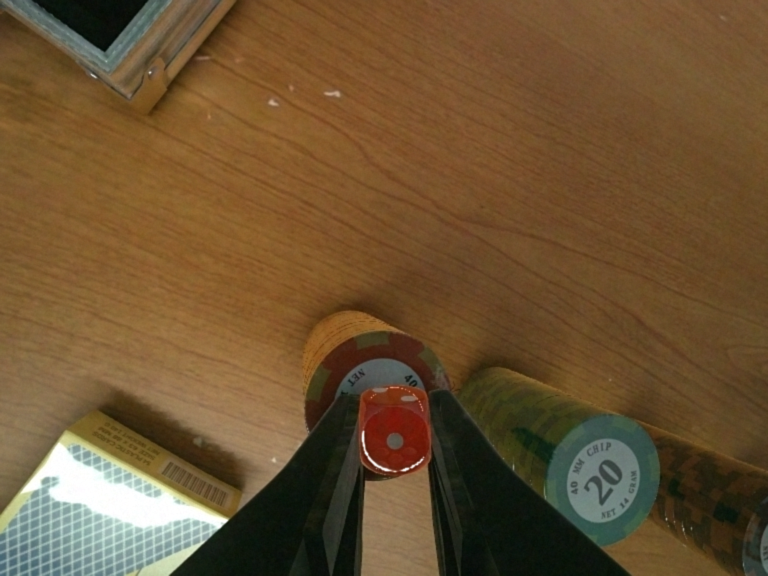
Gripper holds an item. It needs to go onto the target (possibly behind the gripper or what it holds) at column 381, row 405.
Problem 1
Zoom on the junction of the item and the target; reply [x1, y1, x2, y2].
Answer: [190, 246, 520, 576]
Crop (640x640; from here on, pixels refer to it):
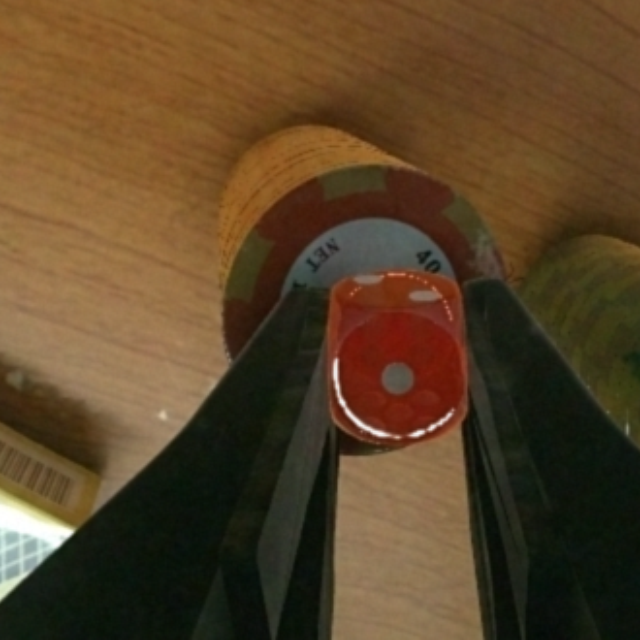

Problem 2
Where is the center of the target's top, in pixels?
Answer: (371, 310)

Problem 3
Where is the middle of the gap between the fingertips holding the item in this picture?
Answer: (396, 323)

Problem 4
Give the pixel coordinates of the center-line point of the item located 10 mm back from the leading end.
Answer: (397, 357)

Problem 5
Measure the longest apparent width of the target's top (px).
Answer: 299

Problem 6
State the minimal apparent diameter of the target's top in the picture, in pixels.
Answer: 279

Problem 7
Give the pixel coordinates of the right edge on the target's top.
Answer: (509, 301)

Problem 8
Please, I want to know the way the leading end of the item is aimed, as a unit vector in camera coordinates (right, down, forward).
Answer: [0.02, -0.05, 1.00]

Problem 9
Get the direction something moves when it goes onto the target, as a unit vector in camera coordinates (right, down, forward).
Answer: [-0.21, -0.02, 0.98]

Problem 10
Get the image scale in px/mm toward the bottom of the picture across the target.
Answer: 7.4

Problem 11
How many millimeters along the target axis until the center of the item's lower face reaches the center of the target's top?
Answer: 2.1 mm

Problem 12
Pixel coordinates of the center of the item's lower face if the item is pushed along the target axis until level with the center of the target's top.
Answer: (393, 321)

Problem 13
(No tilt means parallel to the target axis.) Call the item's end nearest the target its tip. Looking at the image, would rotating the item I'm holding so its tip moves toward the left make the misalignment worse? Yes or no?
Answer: No

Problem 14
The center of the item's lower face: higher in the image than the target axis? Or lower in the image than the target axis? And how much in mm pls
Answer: 1.8 mm lower

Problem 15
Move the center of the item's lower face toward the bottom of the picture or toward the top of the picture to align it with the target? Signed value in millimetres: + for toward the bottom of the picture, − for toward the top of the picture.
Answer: -1.8
